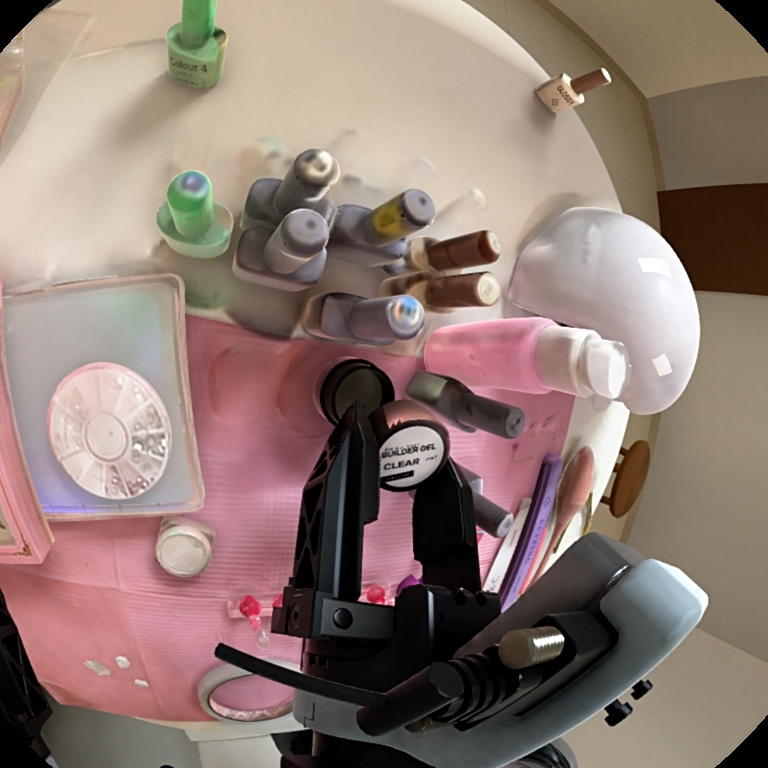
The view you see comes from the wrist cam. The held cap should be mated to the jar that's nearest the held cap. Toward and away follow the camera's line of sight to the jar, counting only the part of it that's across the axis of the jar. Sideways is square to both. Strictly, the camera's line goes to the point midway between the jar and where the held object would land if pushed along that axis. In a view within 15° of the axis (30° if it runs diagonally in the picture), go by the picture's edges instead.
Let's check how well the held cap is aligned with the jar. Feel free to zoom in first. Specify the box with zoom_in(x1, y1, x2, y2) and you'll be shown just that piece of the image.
zoom_in(310, 330, 520, 540)
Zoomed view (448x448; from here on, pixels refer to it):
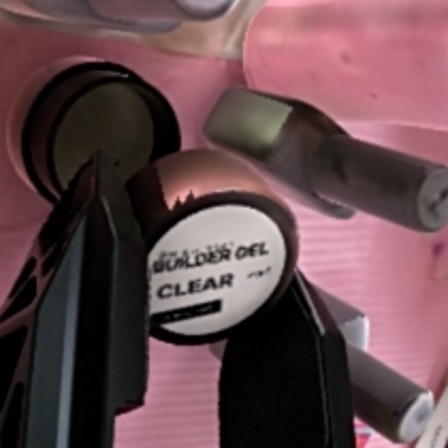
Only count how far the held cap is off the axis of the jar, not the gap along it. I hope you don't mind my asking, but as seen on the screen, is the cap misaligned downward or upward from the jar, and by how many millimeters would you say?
Downward, 7 mm
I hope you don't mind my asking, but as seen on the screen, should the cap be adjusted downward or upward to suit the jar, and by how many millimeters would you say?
Upward, 7 mm
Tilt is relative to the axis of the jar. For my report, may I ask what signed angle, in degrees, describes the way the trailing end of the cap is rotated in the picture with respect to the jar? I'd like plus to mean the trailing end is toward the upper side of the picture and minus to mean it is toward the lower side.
-16°
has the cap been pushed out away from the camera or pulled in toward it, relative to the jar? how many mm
pushed out away from the camera, 11 mm
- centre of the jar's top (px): [117, 149]
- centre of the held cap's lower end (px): [187, 230]
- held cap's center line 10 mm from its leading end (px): [204, 257]
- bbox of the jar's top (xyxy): [46, 75, 181, 220]
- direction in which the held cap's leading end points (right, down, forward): [-0.30, -0.40, 0.87]
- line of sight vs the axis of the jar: 27°
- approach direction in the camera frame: [-0.45, -0.16, 0.88]
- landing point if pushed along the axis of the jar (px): [138, 200]
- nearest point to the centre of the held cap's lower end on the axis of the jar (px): [164, 174]
